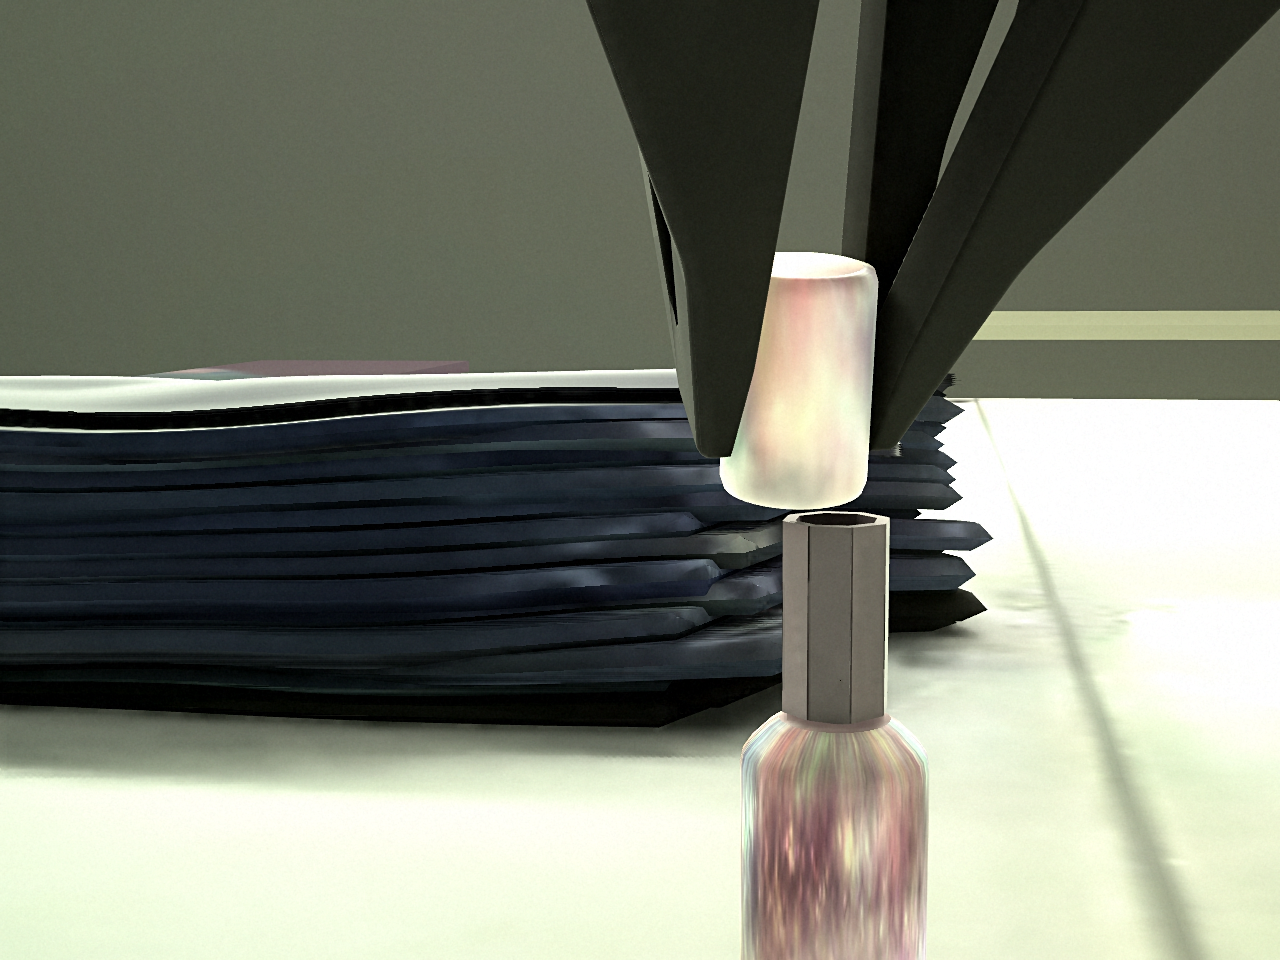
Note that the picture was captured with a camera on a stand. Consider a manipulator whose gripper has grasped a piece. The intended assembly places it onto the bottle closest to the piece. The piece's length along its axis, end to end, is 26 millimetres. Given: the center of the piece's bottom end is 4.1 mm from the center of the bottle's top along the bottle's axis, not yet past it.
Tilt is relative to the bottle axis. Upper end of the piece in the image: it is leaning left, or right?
right

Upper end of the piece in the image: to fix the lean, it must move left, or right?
left

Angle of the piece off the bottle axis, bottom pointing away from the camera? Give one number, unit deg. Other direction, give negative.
+12

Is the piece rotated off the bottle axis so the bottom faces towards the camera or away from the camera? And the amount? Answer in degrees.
away, 12°

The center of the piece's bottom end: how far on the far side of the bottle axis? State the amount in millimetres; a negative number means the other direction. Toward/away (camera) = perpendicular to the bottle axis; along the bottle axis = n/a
-2.8

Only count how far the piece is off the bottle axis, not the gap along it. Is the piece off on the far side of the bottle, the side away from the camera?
No

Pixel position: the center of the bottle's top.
(836,519)

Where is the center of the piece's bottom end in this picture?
(792,487)

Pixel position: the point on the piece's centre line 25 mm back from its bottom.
(801,272)

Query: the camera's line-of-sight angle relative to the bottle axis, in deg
81°

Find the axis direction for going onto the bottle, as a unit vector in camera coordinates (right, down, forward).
[0.01, 0.99, 0.13]

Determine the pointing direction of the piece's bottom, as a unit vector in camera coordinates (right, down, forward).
[-0.01, 0.94, 0.34]

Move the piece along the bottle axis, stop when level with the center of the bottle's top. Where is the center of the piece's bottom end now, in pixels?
(792,522)

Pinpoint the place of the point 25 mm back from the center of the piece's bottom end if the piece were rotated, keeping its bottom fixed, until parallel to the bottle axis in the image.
(793,267)

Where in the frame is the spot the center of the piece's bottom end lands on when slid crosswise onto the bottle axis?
(837,484)
